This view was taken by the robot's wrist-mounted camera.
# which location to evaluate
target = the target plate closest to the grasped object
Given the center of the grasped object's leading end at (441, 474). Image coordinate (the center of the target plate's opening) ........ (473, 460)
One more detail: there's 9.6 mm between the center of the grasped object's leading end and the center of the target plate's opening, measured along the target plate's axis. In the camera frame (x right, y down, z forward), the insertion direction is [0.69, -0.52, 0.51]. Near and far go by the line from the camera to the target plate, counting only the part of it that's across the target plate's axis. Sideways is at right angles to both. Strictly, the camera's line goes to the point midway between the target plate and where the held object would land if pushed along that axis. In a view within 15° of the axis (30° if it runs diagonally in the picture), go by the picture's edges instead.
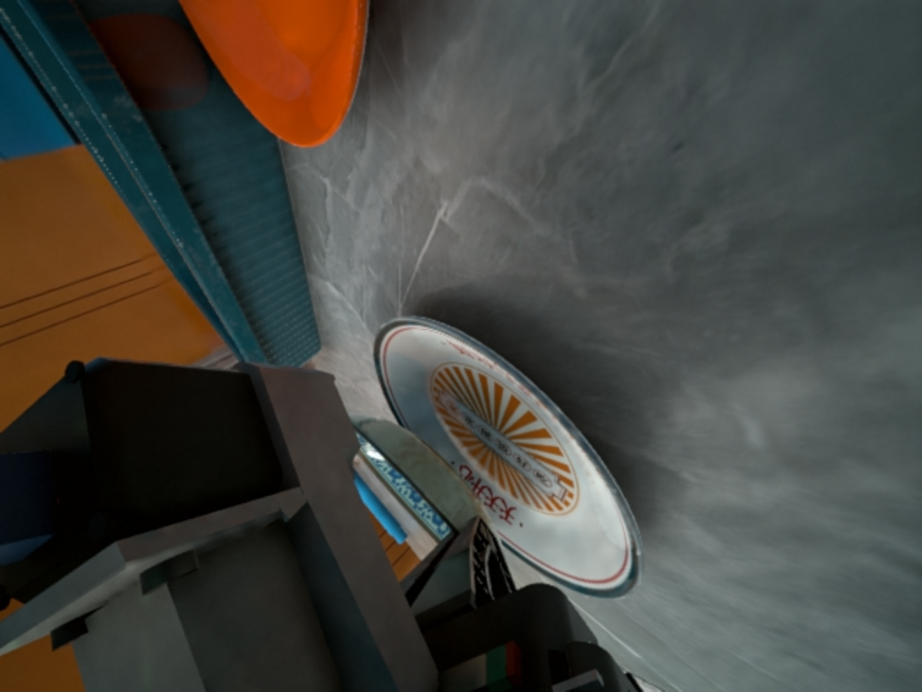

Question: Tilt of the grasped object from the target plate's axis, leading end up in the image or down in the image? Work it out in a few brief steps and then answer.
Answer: Leading end at (441, 474)
20 mm back along its center line: (418, 499)
If it were straight, that would be at (416, 497)
The difference has a component of 2.0 px down in the image
At about 1.73 px/mm, that's 2.0 / 1.73 = 1.2 mm
Its tail end leans asin(1.2 / 20) = 3° that way, so its leading end points up in the image
Answer: Up
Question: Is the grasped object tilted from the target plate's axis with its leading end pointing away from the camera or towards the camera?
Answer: Towards
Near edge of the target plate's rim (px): (539, 401)
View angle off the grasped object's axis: 80°
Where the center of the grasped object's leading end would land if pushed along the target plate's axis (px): (452, 463)
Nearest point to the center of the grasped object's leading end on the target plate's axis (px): (461, 472)
